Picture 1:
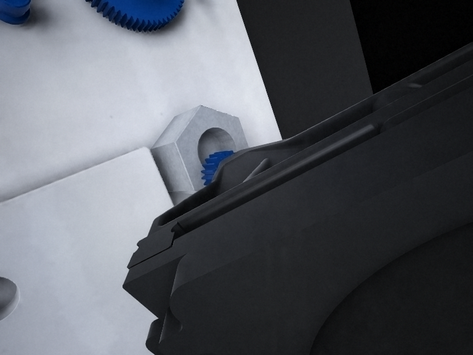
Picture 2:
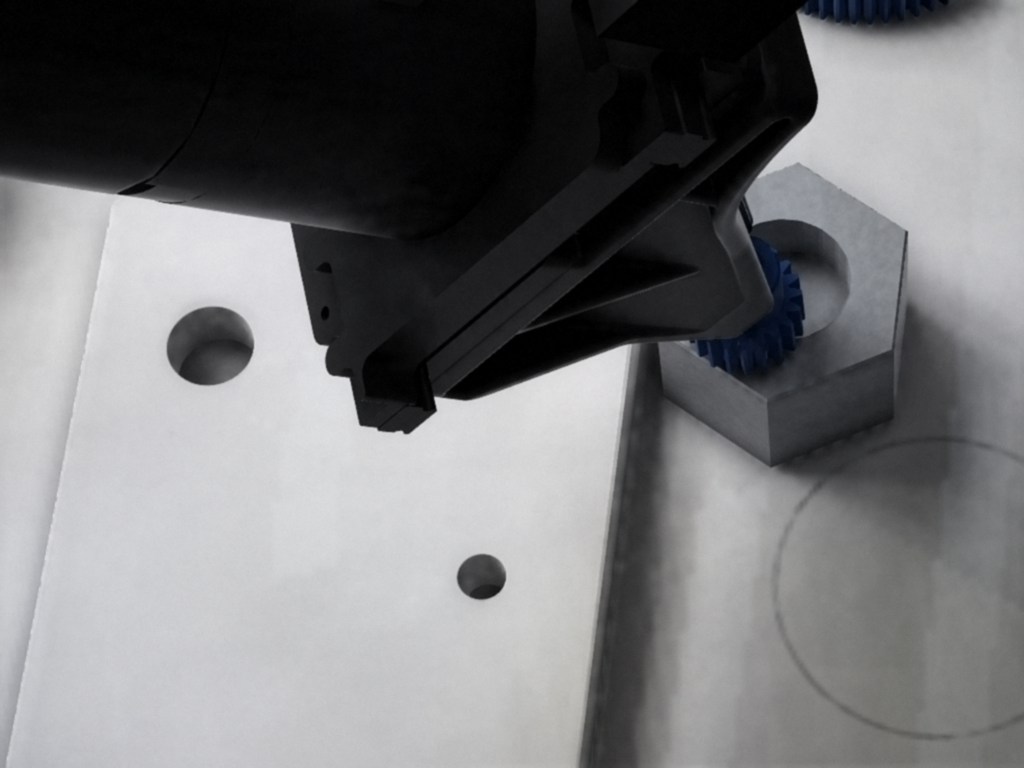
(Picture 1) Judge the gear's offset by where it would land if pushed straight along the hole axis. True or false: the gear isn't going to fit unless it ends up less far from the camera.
False

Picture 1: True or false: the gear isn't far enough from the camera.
True

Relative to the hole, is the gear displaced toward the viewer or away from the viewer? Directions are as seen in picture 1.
Toward the viewer

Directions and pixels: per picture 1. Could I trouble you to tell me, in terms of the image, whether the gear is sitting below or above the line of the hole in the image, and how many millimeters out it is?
Below, 11.5 mm

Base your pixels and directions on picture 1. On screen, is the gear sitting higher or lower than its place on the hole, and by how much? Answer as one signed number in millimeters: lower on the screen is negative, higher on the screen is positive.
-11.5 mm

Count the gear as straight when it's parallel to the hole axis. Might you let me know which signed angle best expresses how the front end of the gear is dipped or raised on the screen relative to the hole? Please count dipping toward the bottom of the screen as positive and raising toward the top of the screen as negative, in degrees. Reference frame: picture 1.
-2°

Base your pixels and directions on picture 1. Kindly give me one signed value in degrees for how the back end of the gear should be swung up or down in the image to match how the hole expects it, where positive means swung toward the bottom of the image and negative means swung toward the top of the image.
-2°
